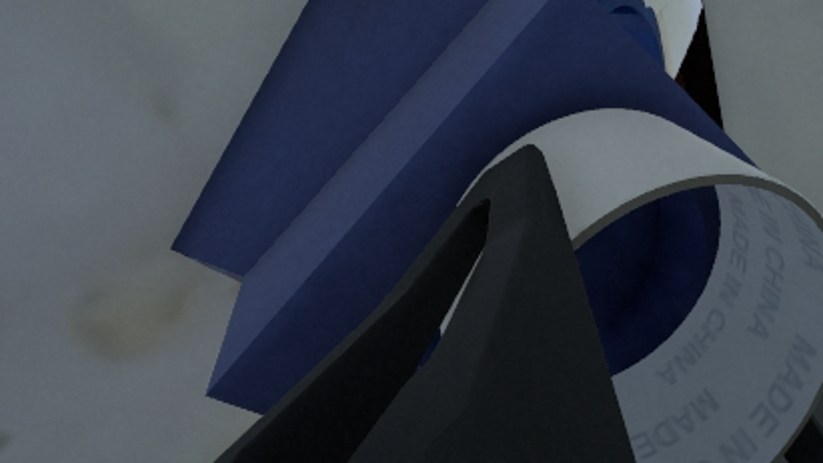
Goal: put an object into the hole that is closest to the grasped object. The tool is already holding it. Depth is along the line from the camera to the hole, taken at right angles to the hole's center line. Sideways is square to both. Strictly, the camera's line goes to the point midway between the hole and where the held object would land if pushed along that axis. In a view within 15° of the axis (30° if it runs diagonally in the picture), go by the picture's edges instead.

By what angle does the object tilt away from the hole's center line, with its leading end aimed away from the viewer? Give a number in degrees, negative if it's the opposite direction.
0
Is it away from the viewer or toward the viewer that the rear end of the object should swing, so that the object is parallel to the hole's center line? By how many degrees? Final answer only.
0 degrees
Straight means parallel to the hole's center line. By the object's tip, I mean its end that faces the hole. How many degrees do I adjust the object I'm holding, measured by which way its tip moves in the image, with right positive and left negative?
-2°
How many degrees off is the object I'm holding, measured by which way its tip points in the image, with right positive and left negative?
2°
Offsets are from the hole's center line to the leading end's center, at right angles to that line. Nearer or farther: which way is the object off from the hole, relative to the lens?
Nearer
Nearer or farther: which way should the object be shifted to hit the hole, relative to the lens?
Farther
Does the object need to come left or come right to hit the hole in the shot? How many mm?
Left, 9 mm
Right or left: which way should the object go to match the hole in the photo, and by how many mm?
Left, 9 mm
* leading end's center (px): [597, 258]
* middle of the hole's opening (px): [577, 291]
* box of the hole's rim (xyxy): [412, 142, 707, 431]
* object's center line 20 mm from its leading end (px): [630, 301]
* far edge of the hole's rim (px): [647, 377]
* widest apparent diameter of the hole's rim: 326 px
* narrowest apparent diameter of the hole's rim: 252 px
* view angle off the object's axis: 37 degrees
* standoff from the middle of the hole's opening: 3 mm
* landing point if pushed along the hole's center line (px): [592, 252]
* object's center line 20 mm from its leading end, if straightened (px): [632, 299]
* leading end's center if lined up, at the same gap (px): [582, 298]
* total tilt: 2 degrees
